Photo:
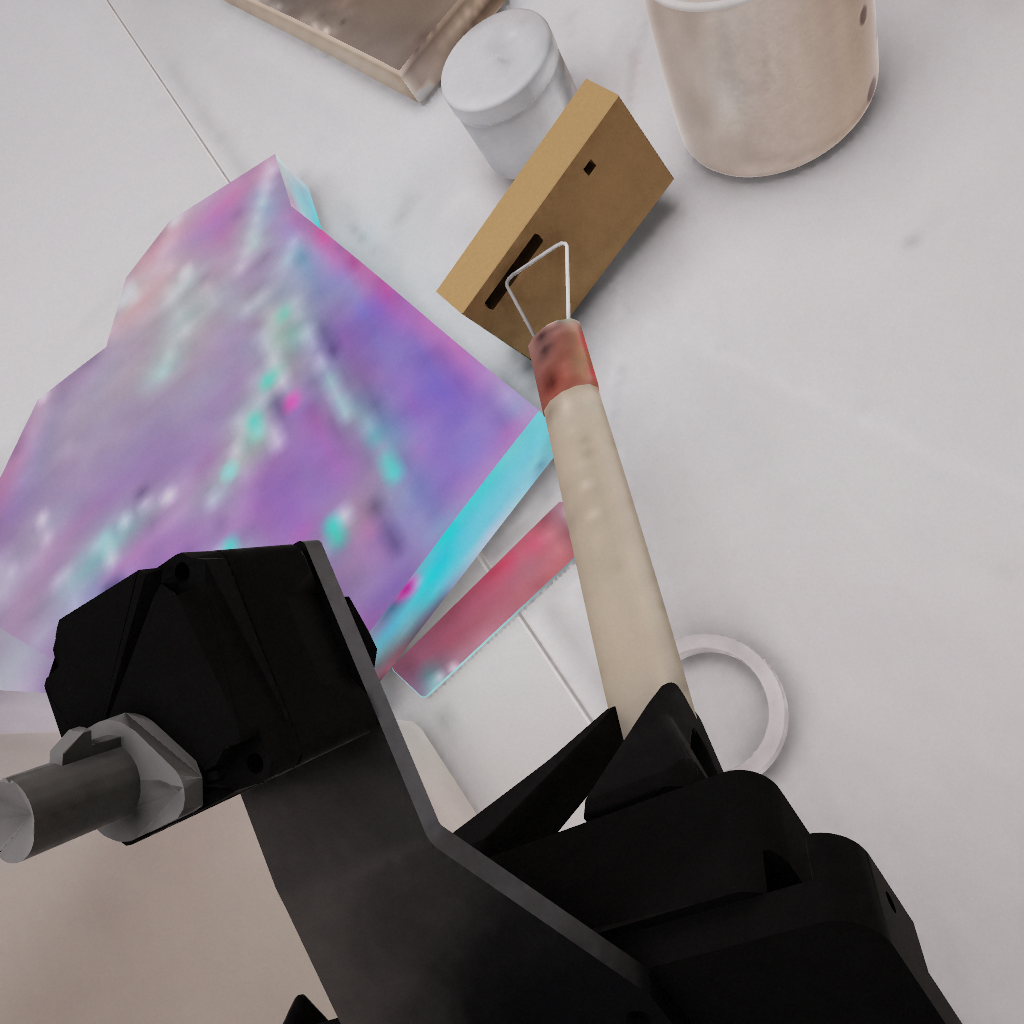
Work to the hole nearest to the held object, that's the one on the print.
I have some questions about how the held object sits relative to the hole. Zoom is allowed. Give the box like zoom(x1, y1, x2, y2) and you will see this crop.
zoom(440, 80, 830, 470)
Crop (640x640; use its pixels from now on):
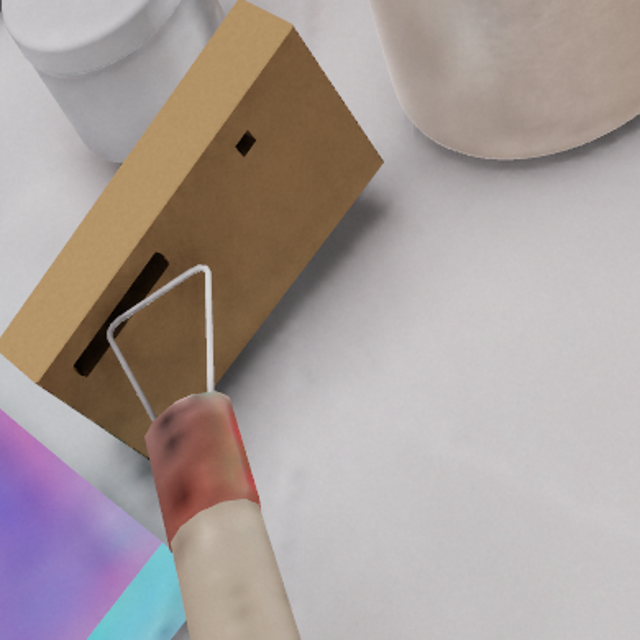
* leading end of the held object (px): (155, 293)
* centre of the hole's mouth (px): (120, 315)
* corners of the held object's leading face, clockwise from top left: (109, 320), (198, 261), (201, 265), (113, 324)
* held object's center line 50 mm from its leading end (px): (186, 415)
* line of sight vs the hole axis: 47.5°
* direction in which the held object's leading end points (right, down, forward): [-0.13, -0.77, 0.62]
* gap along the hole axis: 6 mm
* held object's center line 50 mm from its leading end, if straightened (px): (282, 387)
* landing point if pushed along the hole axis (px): (140, 282)
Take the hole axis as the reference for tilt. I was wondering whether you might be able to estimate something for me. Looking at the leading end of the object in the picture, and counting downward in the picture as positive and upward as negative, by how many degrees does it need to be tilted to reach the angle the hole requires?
+21.4°
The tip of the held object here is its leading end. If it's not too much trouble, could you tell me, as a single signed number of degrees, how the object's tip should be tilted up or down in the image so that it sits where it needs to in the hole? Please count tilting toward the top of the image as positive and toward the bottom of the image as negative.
-21.4°
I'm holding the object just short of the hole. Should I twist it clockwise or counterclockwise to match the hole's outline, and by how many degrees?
Counterclockwise, 6.7 degrees.
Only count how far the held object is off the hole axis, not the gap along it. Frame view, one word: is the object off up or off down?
up
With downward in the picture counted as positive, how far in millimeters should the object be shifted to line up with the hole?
+10 mm
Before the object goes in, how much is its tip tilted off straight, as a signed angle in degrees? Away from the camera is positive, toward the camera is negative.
+20.0°
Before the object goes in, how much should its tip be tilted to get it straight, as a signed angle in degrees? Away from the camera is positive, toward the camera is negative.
-20.0°
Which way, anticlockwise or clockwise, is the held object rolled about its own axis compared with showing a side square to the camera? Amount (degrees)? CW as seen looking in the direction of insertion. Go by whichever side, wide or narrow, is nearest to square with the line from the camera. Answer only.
anticlockwise, 20.2°
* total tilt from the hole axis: 28.9°
